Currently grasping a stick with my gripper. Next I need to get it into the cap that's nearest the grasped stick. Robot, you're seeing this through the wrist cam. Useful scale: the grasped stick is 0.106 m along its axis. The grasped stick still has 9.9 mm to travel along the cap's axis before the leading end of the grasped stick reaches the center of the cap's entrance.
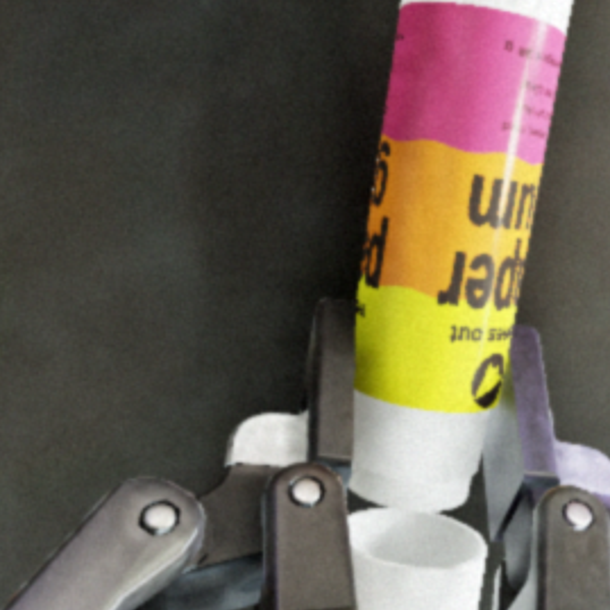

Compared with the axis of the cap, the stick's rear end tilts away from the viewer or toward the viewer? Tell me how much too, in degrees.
3 degrees toward
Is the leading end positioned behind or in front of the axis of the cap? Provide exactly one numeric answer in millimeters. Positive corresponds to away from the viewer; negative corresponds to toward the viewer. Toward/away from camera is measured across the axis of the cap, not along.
0
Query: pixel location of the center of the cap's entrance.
[411, 536]
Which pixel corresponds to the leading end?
[405, 486]
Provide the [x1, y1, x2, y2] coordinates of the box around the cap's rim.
[341, 509, 480, 567]
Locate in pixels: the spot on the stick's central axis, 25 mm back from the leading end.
[426, 365]
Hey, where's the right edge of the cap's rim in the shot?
[481, 545]
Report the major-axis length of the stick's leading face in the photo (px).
124
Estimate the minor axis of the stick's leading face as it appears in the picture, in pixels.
48
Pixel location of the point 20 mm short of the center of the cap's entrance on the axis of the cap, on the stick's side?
[425, 438]
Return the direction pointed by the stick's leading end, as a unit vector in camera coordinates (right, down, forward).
[-0.17, 0.97, 0.16]
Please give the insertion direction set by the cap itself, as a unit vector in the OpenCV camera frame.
[-0.14, 0.98, 0.10]
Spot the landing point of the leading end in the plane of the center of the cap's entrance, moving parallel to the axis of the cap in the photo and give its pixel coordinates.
[399, 534]
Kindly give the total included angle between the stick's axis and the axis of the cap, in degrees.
4
